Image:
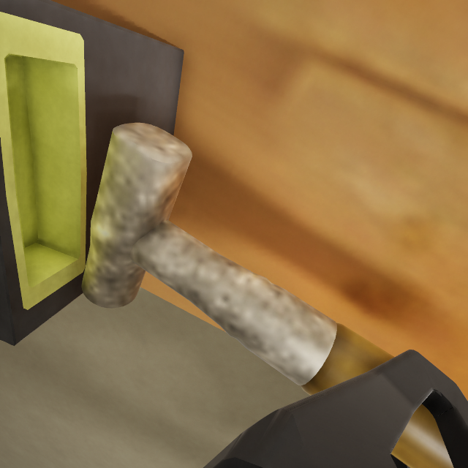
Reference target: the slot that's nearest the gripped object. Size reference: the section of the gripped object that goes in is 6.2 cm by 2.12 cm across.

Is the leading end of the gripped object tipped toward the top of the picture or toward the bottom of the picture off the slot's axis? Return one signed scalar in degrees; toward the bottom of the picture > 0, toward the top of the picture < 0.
-14
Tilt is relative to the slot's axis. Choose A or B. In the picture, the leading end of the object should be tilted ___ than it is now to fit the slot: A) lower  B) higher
A
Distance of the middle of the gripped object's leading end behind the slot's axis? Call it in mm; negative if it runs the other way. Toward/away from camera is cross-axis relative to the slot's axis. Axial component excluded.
13.6
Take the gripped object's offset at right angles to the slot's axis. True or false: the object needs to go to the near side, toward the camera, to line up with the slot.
True
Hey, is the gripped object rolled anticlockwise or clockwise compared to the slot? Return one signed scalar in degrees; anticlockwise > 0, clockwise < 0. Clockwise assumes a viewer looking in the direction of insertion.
3
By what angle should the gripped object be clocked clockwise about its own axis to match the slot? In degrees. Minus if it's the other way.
3
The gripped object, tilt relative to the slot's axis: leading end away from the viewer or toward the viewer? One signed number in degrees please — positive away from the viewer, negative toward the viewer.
-3
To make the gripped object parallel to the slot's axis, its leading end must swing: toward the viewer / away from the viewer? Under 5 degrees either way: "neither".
neither
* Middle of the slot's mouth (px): [52, 183]
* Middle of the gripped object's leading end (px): [103, 209]
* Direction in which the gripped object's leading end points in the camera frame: [-0.84, -0.54, 0.11]
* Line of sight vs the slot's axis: 49 degrees
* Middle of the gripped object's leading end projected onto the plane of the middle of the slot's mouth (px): [79, 200]
